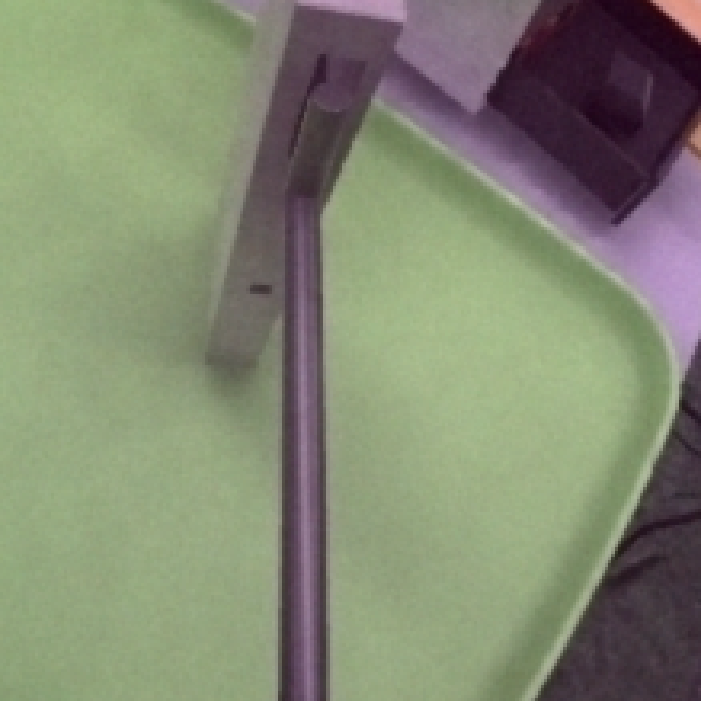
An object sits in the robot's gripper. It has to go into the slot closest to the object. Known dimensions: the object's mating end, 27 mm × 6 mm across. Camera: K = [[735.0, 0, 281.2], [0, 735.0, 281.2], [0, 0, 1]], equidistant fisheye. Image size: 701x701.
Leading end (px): [313, 141]
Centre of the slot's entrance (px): [322, 115]
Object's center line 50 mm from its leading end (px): [319, 432]
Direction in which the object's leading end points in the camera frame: [0.01, -0.85, 0.53]
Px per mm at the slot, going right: 5.9
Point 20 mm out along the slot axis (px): [322, 214]
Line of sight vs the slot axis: 50 deg
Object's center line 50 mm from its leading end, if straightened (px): [308, 441]
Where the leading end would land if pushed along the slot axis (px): [313, 115]

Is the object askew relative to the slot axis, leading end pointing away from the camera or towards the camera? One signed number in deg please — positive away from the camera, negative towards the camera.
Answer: +5

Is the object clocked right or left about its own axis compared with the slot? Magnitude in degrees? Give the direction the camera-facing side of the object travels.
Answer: Left, 1 deg

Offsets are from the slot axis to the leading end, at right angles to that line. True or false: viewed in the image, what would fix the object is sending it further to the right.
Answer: True

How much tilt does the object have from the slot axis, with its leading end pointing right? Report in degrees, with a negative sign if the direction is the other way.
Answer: -2

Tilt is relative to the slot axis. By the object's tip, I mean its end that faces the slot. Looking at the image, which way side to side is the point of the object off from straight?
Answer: Left

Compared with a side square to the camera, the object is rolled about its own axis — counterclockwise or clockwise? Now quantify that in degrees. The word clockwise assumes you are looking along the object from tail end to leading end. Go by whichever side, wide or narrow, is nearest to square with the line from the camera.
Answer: Clockwise, 12 deg
